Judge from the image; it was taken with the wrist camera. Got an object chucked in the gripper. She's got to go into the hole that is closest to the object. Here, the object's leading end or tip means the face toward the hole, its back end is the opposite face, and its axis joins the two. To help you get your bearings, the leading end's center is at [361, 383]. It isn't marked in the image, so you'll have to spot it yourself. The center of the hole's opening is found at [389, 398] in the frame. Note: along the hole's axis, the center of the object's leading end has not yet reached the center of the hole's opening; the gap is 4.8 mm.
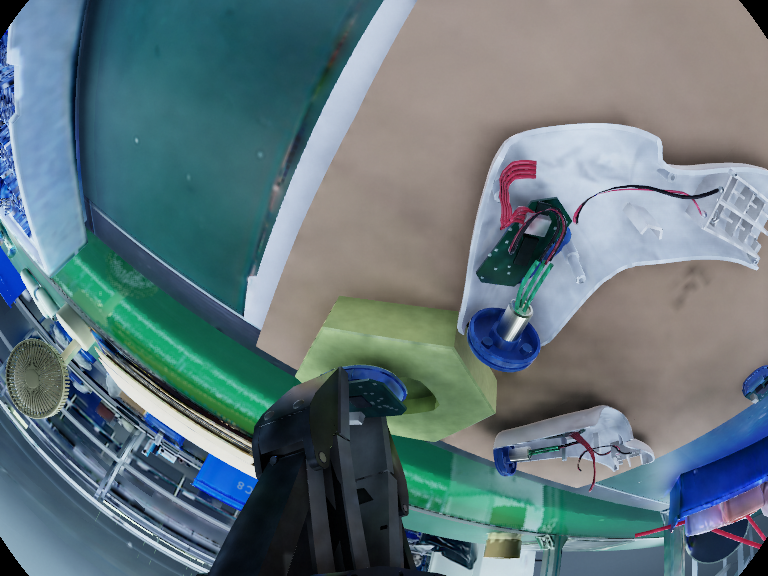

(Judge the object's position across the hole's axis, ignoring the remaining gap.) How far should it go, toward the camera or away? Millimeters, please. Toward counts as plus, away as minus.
-14.1 mm
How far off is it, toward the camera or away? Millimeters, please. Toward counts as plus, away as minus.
+14.1 mm
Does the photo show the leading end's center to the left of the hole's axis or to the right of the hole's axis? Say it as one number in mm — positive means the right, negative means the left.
-16.2
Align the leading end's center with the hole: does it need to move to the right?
Yes
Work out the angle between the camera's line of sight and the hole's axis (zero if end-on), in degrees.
61°
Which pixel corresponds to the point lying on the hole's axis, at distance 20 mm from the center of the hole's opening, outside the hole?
[380, 431]
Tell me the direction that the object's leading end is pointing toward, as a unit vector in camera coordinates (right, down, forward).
[0.25, -0.61, 0.75]
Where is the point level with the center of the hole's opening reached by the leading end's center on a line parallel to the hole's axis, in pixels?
[363, 376]
